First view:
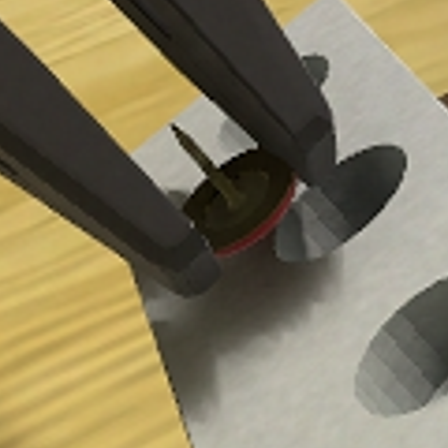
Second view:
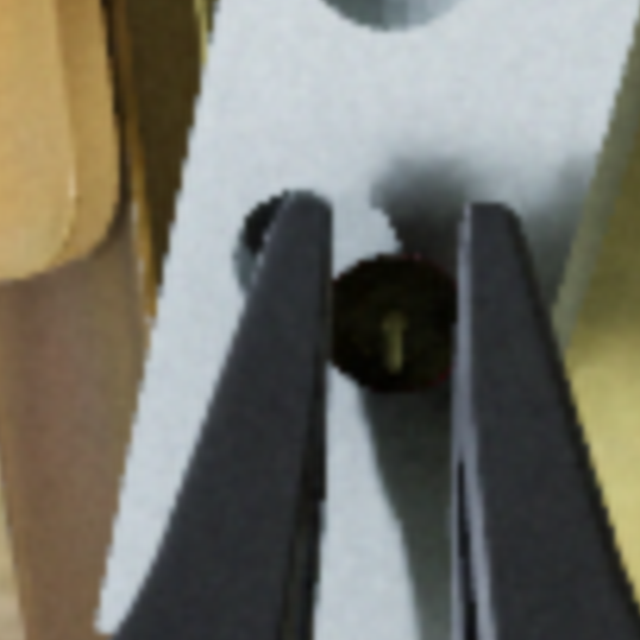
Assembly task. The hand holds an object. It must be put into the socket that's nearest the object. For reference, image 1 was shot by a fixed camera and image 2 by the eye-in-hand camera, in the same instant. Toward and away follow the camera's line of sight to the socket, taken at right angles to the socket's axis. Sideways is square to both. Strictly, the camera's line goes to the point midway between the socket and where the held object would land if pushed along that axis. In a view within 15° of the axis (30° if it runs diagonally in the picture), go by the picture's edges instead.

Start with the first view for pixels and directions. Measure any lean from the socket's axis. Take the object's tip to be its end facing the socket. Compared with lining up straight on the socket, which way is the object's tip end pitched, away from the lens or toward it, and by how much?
Away from the lens, 8.1°

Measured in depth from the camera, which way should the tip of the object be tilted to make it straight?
Toward the camera

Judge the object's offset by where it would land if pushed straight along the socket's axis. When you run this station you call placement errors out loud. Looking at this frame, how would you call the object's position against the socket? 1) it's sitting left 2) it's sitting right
1

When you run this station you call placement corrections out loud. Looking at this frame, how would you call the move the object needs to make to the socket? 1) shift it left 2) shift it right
2

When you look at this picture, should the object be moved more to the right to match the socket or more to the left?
right
